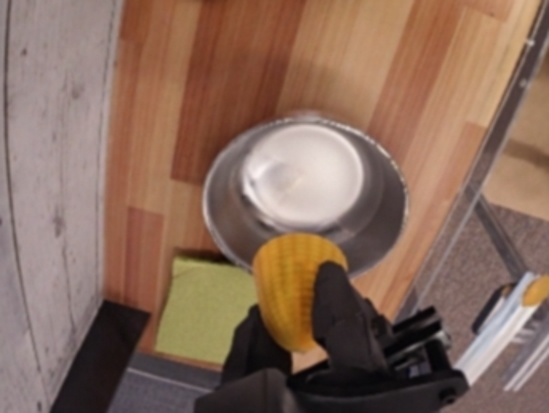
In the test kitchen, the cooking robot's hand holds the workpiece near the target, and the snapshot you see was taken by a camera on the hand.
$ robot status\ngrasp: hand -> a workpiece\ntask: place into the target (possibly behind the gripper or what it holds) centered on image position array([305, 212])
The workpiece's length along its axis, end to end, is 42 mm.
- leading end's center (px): [299, 271]
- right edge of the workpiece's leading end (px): [347, 271]
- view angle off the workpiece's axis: 41°
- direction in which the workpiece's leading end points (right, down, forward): [-0.02, -0.57, 0.82]
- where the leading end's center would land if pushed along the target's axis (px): [302, 193]
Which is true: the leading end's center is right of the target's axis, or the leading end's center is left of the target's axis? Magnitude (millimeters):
left, 2.0 mm
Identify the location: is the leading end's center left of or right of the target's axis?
left
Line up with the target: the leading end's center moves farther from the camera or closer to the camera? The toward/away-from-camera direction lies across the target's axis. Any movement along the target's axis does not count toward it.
farther
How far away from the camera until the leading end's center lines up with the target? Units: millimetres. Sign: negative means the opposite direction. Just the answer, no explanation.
12.5
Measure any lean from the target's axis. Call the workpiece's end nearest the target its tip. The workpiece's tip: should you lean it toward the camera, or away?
away
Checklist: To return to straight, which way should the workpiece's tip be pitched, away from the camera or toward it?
The tip should be pitched 3° away from the camera.
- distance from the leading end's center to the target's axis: 12.6 mm
